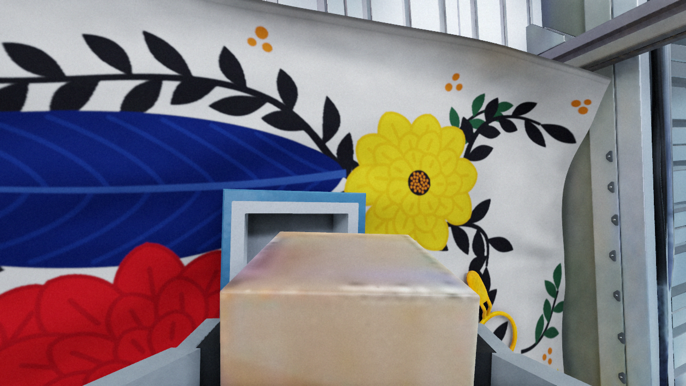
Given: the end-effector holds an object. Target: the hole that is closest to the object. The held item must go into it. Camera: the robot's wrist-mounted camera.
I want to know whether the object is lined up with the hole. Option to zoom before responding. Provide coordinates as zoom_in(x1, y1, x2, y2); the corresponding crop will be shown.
zoom_in(130, 56, 460, 386)
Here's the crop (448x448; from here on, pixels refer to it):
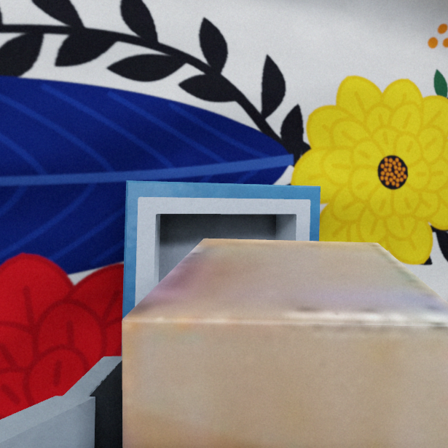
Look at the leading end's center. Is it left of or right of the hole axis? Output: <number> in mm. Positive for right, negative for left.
16
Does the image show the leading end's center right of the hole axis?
Yes
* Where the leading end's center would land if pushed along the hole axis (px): (264, 293)
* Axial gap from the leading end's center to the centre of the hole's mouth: 35 mm
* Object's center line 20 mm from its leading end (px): (290, 359)
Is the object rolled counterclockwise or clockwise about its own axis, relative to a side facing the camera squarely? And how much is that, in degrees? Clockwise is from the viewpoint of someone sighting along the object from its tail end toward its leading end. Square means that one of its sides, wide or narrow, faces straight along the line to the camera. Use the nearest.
4 degrees clockwise
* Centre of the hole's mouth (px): (228, 283)
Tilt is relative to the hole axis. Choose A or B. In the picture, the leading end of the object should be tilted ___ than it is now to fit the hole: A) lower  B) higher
A
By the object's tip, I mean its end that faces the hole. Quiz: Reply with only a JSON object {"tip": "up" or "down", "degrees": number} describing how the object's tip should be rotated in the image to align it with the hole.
{"tip": "down", "degrees": 4}
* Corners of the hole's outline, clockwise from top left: (155, 213), (296, 213), (292, 345), (151, 363)
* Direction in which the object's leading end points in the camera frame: [-0.02, -0.07, 1.00]
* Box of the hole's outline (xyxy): [151, 213, 296, 363]
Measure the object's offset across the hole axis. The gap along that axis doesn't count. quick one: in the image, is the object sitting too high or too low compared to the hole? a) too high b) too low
b
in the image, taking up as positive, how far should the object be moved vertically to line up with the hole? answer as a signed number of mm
+6 mm
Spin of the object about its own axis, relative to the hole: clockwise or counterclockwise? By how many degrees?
1 degree counterclockwise
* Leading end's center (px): (288, 324)
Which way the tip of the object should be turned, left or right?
It should be turned to the left.
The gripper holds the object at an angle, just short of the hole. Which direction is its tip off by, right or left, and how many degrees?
Right, 17 degrees
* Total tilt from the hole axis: 17 degrees
